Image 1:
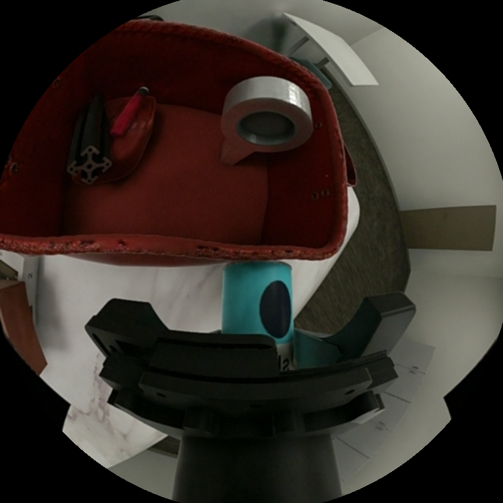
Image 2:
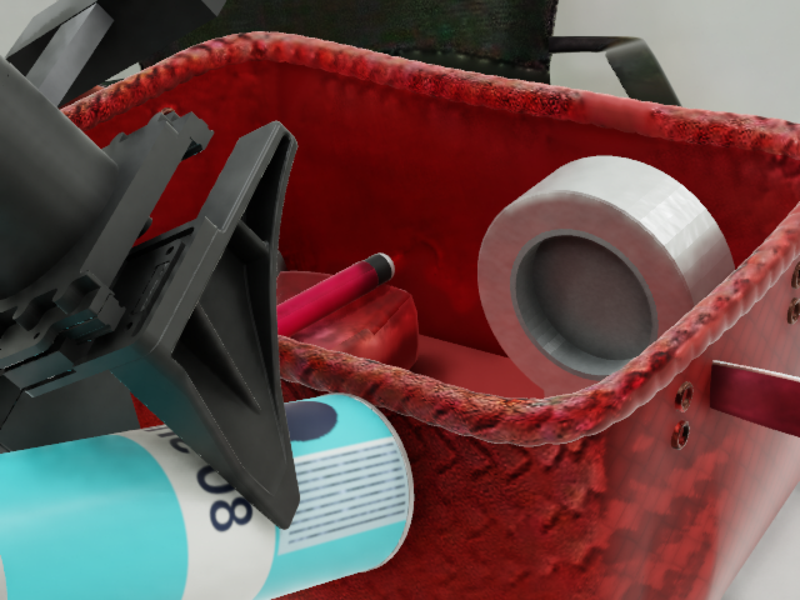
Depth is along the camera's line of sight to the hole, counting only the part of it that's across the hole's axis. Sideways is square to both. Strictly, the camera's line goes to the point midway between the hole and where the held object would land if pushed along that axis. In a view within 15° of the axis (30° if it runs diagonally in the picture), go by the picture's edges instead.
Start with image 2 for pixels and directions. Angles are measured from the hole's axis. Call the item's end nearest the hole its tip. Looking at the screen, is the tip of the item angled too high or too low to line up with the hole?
Too low
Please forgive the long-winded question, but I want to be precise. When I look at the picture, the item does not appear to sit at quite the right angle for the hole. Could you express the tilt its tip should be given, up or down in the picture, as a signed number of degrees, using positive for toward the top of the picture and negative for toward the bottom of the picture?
+19°
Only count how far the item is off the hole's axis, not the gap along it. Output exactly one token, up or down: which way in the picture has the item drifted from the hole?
up
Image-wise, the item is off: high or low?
High
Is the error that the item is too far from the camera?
Yes
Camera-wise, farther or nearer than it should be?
Farther
